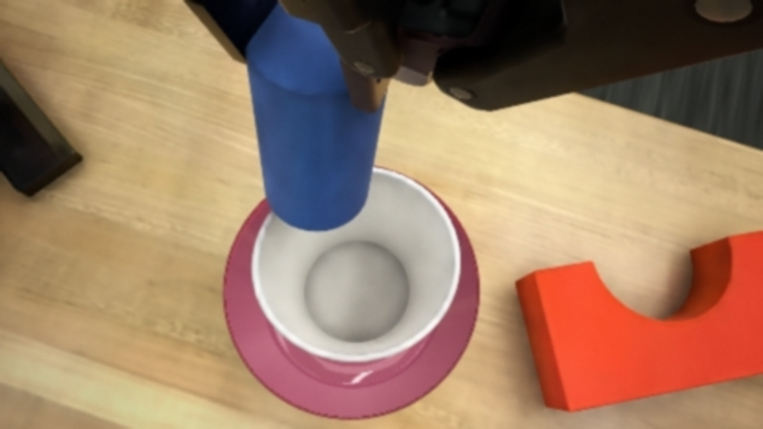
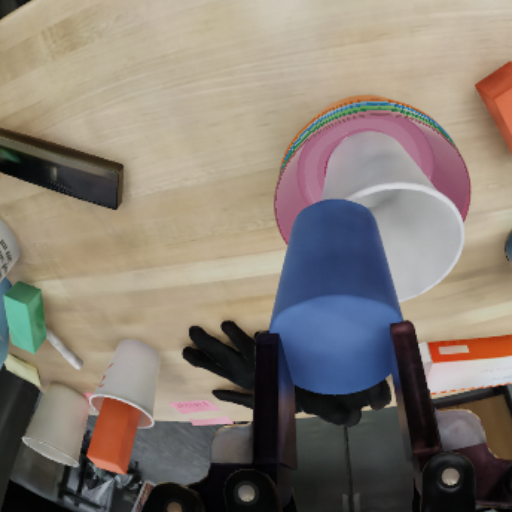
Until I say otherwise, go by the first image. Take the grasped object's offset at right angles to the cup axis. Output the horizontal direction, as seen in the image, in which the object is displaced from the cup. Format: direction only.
left

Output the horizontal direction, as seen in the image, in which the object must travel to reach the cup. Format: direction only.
right

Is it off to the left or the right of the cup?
left

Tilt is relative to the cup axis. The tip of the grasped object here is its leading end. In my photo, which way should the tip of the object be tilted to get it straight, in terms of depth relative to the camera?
Away from the camera

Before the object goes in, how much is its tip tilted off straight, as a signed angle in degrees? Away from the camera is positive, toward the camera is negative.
-11°

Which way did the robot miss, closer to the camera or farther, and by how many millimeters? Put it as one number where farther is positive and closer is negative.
+29 mm

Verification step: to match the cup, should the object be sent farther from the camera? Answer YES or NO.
NO

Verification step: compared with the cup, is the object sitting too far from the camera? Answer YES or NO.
YES

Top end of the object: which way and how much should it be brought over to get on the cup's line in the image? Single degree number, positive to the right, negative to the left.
-7°

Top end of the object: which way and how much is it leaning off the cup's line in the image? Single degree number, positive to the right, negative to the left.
7°

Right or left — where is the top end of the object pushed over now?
It is pushed over to the right.
